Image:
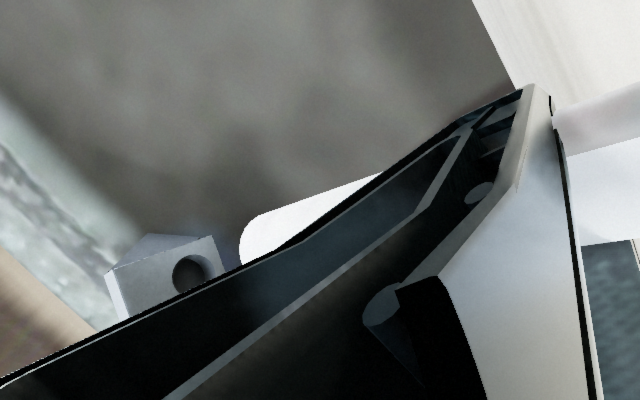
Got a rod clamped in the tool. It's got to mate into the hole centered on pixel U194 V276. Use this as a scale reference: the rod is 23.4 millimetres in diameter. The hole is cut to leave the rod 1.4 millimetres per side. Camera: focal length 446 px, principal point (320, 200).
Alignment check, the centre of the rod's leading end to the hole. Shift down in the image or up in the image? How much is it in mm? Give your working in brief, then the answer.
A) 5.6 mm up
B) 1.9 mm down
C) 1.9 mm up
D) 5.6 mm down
Leading end at (275, 249), hole at (194, 276)
Gap along the axis ≈ 147.6 mm
Pushed straight in, it lands at (164, 284)
Its miss has a component of 9.6 px down in the image
Scale that way ≈ 1.71 px/mm
Offset = 9.6 / 1.71 = 5.6 mm
Final answer: A
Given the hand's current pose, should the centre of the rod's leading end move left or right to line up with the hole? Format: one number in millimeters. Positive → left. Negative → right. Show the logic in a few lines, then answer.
Leading end at (275, 249), hole at (194, 276)
Gap along the axis ≈ 147.6 mm
Pushed straight in, it lands at (164, 284)
Its miss has a component of 28.7 px left
Scale that way ≈ 1.71 px/mm
Offset = 28.7 / 1.71 = 16.8 mm
Final answer: -16.8
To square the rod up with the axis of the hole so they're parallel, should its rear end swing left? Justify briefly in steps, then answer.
Leading end at (275, 249)
50 mm back along its center line: (367, 227)
If it were straight, that would be at (375, 218)
The difference has a component of 8.3 px left
At about 3.75 px/mm, that's 8.3 / 3.75 = 2.2 mm
Its rear end leans asin(2.2 / 50) = 3° that way, so its leading end points right
Final answer: no
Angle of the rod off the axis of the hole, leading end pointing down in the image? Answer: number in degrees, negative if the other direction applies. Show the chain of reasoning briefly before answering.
Leading end at (275, 249)
50 mm back along its center line: (367, 227)
If it were straight, that would be at (375, 218)
The difference has a component of 10.0 px down in the image
At about 4.55 px/mm, that's 10.0 / 4.55 = 2.2 mm
Its rear end leans asin(2.2 / 50) = 3° that way, so its leading end points up in the image
Final answer: -3
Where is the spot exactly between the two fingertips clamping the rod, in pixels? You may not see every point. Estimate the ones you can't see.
(539, 168)
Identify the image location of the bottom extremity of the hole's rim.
(192, 298)
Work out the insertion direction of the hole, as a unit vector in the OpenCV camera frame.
[-0.52, 0.23, 0.82]
